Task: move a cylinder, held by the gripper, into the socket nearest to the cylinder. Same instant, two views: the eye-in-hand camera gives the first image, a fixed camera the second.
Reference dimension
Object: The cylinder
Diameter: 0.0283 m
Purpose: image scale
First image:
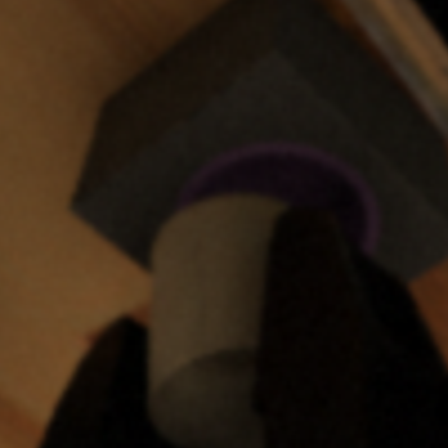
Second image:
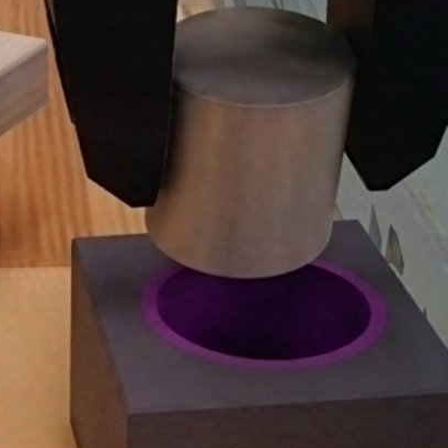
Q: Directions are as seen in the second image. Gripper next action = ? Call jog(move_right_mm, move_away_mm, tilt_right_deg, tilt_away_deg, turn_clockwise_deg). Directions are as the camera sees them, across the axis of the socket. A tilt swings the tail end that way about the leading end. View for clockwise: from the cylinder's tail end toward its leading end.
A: jog(4.7, -5.7, -2, 9, 0)
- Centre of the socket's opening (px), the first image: (277, 227)
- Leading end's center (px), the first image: (236, 252)
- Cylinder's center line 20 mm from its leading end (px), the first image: (243, 349)
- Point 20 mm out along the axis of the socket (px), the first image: (275, 304)
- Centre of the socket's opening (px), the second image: (261, 304)
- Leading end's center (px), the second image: (236, 224)
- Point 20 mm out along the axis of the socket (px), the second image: (271, 187)
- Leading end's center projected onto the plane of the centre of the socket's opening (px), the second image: (232, 285)
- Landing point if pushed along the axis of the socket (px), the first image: (239, 213)
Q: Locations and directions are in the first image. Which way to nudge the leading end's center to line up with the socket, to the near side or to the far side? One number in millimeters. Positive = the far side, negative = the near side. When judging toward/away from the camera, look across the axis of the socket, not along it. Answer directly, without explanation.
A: 2.8
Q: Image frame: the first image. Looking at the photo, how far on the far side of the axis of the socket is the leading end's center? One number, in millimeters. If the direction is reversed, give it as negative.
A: -2.8
